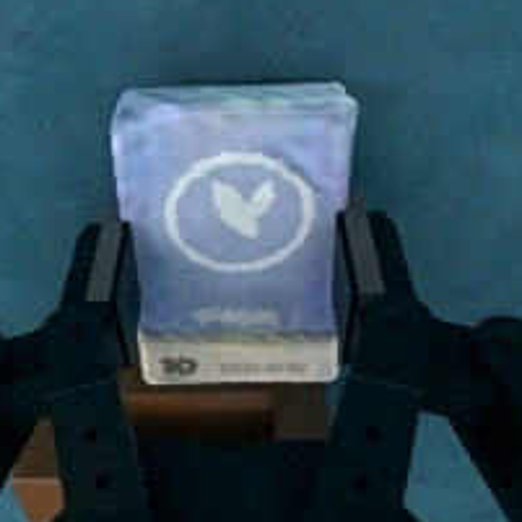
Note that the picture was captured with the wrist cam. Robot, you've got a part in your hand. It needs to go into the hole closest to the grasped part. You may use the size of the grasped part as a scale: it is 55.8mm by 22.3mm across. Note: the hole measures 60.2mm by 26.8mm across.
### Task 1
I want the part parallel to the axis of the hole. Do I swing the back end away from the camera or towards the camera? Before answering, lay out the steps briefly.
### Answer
If it were straight, the part would be seen about 45° from end-on
It's seen about 53° from end-on
Its back end leans 53 - 45 = 8° away from the camera, so its leading end points towards the camera
So: Towards
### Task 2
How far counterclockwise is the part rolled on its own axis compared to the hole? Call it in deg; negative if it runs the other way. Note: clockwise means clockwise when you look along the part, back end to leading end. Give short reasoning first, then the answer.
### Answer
Across its leading end, its midline runs from [145, 364] to [331, 362]
Matched to the hole, that would run from [145, 364] to [331, 362]
So it's rolled about 0°
So: 0
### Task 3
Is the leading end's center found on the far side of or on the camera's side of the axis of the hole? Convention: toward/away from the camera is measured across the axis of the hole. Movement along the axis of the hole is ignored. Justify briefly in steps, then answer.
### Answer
Leading end at [236, 363], hole at [182, 424]
Gap along the axis ≈ 29.1 mm
Pushed straight in, it lands at [240, 428]
Its miss has a component of 9.8 px towards the camera
Scale that way ≈ 2.43 px/mm
Offset = 9.8 / 2.43 = 4.0 mm
So: Camera's side
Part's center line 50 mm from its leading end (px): [231, 200]
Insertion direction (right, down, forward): [0.10, 0.75, 0.65]
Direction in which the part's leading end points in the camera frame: [0.07, 0.83, 0.55]
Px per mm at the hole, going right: 3.1
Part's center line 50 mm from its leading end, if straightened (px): [228, 213]
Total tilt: 8°
